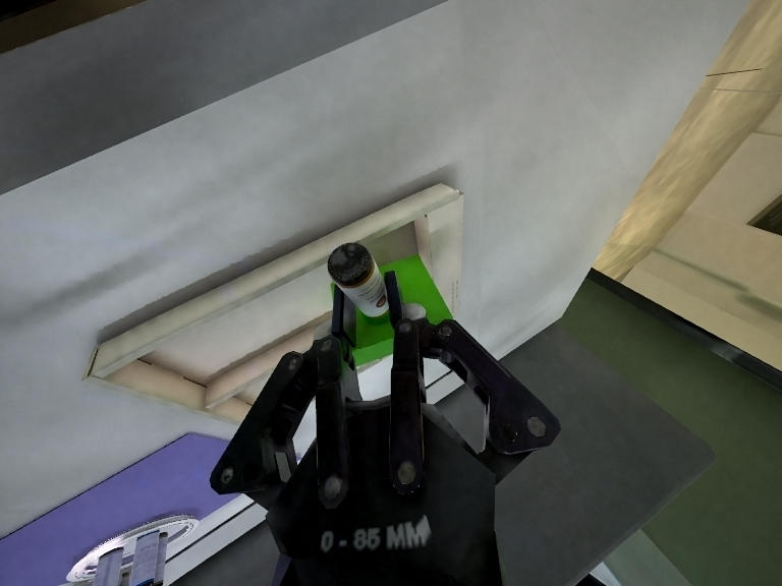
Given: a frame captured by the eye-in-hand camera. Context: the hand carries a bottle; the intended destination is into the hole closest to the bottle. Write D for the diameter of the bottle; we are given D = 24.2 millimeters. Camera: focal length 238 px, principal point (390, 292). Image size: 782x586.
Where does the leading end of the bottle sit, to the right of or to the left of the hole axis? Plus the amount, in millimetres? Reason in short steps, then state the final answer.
Leading end at (378, 306), hole at (378, 309)
Gap along the axis ≈ 7.4 mm
Pushed straight in, it lands at (380, 311)
Its miss has a component of 1.3 px to the right
Scale that way ≈ 1.26 px/mm
Offset = 1.3 / 1.26 = 1.0 mm
So: 1.0 mm right
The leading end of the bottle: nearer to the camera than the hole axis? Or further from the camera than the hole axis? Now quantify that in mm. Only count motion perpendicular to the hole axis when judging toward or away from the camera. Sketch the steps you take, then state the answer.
Leading end at (378, 306), hole at (378, 309)
Gap along the axis ≈ 7.4 mm
Pushed straight in, it lands at (380, 311)
Its miss has a component of 2.9 px nearer to the camera
Scale that way ≈ 1.0 px/mm
Offset = 2.9 / 1.0 = 2.9 mm
So: 2.9 mm nearer
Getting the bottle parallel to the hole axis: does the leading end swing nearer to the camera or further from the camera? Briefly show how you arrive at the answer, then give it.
Leading end at (378, 306)
50 mm back along its center line: (359, 278)
If it were straight, that would be at (359, 259)
The difference has a component of 15.3 px nearer to the camera
At about 1.13 px/mm, that's 15.3 / 1.13 = 13.5 mm
Its back end leans asin(13.5 / 50) = 16° that way, so its leading end points further from the camera
So: nearer
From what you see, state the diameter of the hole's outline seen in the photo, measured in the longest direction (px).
36
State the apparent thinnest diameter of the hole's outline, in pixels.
29
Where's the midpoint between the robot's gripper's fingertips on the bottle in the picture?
(367, 286)
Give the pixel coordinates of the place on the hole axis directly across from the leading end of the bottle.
(376, 304)
